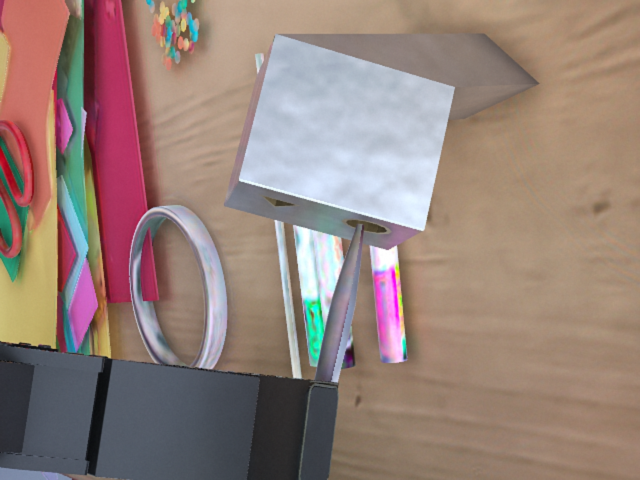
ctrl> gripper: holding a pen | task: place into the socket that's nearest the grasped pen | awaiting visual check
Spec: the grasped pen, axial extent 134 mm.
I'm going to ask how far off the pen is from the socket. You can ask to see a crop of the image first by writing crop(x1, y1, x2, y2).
crop(290, 170, 430, 310)
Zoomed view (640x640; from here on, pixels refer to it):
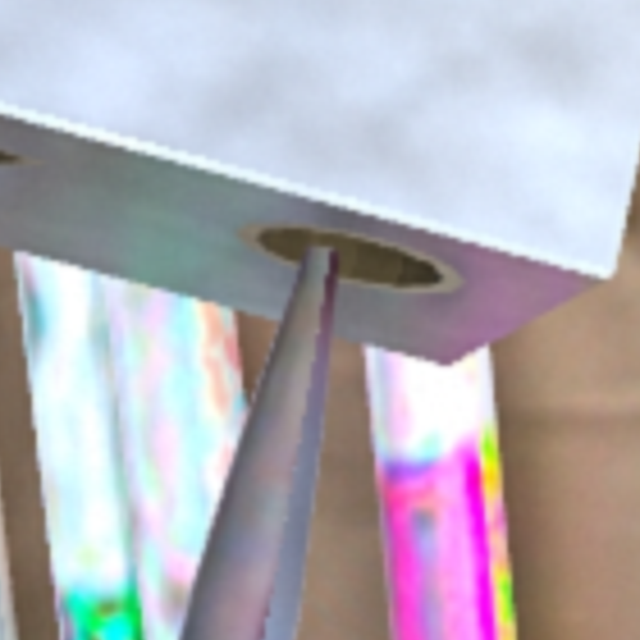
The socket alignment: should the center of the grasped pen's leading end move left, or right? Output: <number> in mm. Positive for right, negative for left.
2
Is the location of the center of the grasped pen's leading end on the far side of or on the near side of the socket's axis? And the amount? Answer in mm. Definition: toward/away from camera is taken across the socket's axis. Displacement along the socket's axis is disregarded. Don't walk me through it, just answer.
2 mm to the near side
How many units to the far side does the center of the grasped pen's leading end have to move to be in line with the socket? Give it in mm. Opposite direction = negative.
2
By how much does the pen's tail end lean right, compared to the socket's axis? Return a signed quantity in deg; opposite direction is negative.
0.1
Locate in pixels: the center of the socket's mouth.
(349, 258)
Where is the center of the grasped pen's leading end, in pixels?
(323, 250)
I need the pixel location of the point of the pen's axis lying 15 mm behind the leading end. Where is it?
(270, 485)
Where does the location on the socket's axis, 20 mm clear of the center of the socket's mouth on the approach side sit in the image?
(278, 571)
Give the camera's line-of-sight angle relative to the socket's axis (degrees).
77.4
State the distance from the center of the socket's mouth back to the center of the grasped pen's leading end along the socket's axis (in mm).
0
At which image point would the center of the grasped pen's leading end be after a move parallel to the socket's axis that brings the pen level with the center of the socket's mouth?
(324, 246)
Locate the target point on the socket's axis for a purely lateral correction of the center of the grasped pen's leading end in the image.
(348, 262)
